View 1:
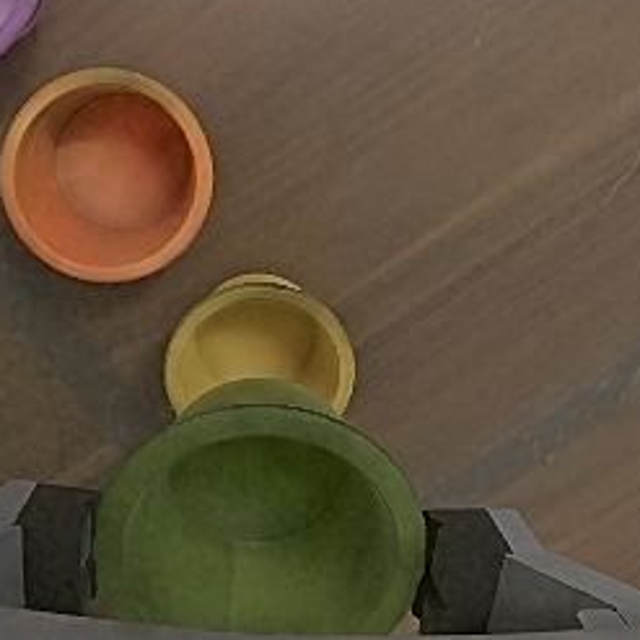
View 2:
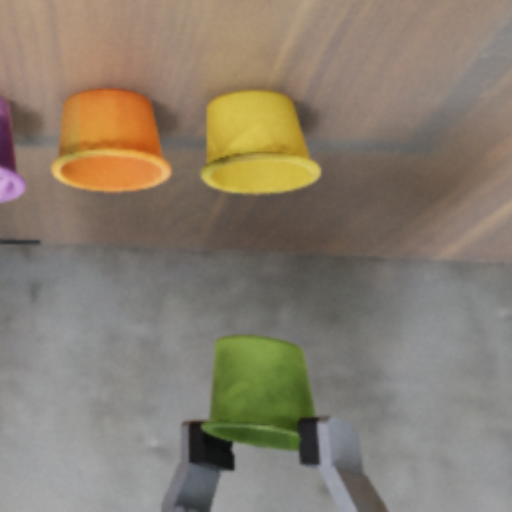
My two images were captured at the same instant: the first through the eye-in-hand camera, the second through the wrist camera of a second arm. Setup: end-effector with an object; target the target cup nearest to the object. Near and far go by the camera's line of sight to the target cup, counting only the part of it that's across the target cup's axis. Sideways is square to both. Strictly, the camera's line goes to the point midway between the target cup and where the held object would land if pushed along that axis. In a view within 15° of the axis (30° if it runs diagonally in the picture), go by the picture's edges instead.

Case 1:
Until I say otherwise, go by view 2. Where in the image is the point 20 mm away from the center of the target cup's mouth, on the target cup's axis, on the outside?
(265, 216)

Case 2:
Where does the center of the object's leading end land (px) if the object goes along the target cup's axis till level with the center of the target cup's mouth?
(234, 171)

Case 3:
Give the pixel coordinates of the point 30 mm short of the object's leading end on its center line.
(263, 419)

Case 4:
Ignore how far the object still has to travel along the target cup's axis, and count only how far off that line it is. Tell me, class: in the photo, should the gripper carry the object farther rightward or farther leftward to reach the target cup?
It should carry it farther rightward.

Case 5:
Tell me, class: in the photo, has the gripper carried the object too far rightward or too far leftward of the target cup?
It has carried it too far leftward.

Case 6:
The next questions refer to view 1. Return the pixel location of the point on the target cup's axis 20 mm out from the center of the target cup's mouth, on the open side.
(260, 405)

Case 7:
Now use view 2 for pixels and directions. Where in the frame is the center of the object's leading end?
(258, 345)

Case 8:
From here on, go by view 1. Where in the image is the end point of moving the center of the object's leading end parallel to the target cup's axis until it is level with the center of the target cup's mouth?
(255, 328)

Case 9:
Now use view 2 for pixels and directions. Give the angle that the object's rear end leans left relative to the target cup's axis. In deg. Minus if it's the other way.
4.3

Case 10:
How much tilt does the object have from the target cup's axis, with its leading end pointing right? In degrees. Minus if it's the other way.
4.3

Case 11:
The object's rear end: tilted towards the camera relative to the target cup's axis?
yes

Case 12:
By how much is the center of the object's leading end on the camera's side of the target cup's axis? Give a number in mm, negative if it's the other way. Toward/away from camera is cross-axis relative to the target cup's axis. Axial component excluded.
9.7

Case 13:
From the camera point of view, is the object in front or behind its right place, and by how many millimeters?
In front, 9.7 mm

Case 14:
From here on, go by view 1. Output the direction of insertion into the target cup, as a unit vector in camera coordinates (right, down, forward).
[0.03, -0.24, 0.97]

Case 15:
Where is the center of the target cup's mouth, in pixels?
(259, 376)

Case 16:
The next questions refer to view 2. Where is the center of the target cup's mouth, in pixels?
(259, 176)

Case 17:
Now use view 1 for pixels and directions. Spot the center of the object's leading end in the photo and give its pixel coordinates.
(259, 465)

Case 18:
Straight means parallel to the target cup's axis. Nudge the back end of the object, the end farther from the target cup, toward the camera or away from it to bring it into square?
Away from it

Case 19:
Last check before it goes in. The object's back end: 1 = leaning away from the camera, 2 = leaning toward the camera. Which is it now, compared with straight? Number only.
2
